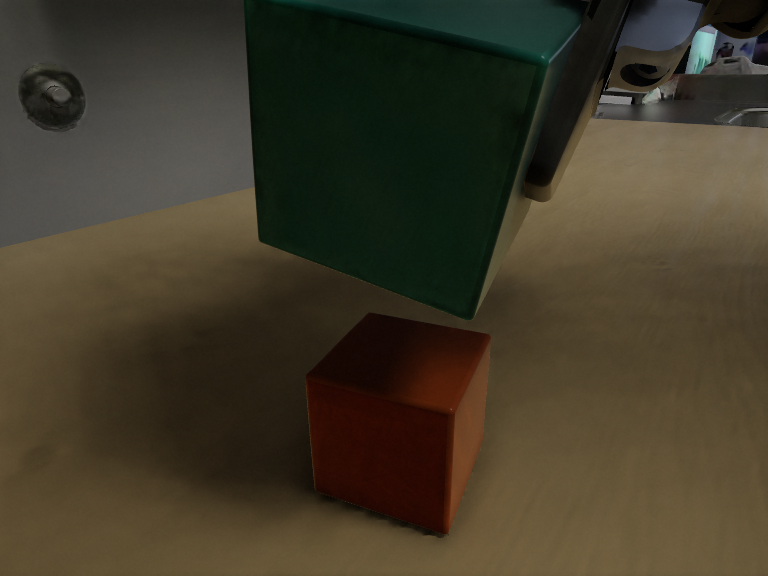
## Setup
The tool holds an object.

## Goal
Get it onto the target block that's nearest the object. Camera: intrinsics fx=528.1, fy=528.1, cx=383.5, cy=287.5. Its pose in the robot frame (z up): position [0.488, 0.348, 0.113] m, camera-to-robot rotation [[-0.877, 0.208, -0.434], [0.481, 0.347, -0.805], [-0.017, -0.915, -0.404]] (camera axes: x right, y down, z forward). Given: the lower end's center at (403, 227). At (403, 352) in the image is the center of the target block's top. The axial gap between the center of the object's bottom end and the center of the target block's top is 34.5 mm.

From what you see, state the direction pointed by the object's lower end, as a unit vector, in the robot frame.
[-0.03, -0.29, -0.96]
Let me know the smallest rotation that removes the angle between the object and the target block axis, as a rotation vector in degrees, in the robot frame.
[17, -2, 0]
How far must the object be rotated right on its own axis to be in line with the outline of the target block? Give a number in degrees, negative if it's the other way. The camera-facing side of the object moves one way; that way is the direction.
+1.4
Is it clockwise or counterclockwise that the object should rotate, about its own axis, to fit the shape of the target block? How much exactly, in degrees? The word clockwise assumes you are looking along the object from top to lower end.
1.4° counterclockwise
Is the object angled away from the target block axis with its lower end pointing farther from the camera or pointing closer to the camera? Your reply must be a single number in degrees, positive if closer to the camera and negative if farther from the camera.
-15.4
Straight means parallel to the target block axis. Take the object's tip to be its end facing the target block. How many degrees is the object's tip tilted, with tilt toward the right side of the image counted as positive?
-6.9°
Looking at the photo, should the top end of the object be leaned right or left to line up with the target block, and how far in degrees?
Left, 6.9°
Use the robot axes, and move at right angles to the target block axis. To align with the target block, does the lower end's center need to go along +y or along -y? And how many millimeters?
0.3 mm +y
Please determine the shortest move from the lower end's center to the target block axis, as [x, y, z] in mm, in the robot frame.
[0.3, 0.3, 0.0]
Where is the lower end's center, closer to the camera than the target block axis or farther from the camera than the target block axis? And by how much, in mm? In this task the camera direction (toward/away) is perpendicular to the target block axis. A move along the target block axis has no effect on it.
0.5 mm farther
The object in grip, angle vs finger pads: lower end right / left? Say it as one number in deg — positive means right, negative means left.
+1.9
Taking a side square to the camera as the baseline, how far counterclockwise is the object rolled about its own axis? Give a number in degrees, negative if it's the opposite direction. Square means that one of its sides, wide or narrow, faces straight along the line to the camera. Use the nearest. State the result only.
-19.6
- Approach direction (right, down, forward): [0.02, 0.91, 0.40]
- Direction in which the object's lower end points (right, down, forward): [-0.09, 0.77, 0.63]
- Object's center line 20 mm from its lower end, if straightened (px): (403, 142)
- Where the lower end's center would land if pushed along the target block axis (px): (404, 351)
